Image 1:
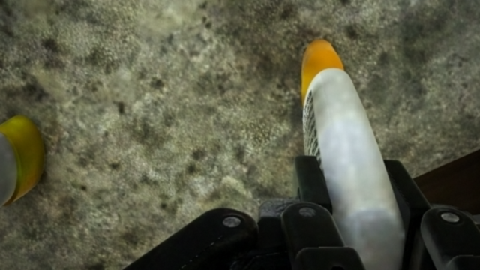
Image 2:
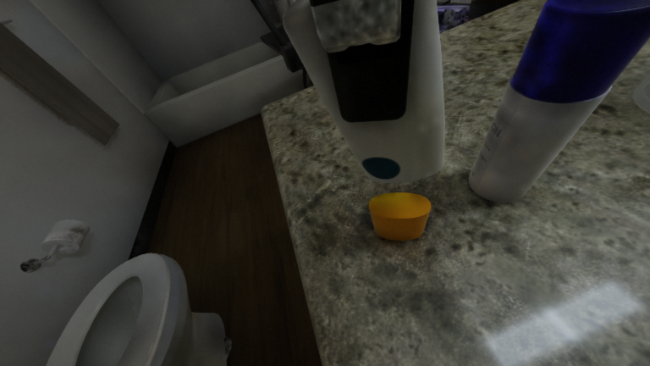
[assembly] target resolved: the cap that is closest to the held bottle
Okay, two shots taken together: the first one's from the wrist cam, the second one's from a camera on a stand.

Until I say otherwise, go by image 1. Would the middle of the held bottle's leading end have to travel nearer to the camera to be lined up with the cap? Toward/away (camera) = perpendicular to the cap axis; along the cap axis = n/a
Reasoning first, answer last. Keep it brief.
Image 1: leading end at (328, 111), cap at (323, 90)
Image 2: leading end at (402, 166), cap at (398, 204)
Let g be the gap along the axis, d the offset away from image 1's camera, and s the offset to the right in image 1
s ≈ 0.0 mm
In image 1 it looks 8.6 mm out along the axis: 0.28 g + 0.96 d = 8.6
In image 2 it looks 20.2 mm out along the axis: 0.55 g - 0.27 d - 0.79 s = 20.2
Solving: g = 36.0 mm, d = -1.5 mm
Answer: No
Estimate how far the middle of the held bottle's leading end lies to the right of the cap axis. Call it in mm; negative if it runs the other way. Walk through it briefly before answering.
Leading end at (328, 111), cap at (323, 90)
Gap along the axis ≈ 35.9 mm
Pushed straight on, it lands at (322, 87)
Its miss has a component of 0.1 px to the left
Scale that way ≈ 2.17 px/mm
Offset = 0.1 / 2.17 = 0.0 mm
Answer: 0.0
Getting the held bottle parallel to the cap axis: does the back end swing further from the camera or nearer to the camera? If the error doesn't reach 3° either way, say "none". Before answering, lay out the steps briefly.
If it were straight, the held bottle would be seen about 19° from end-on
It's seen about 31° from end-on
Its back end leans 31 - 19 = 12° further from the camera, so its leading end points nearer to the camera
Answer: Nearer
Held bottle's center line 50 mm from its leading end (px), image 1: (346, 190)
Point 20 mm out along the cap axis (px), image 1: (326, 103)
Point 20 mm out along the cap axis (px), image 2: (399, 186)
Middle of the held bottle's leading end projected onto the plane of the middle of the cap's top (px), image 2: (401, 204)
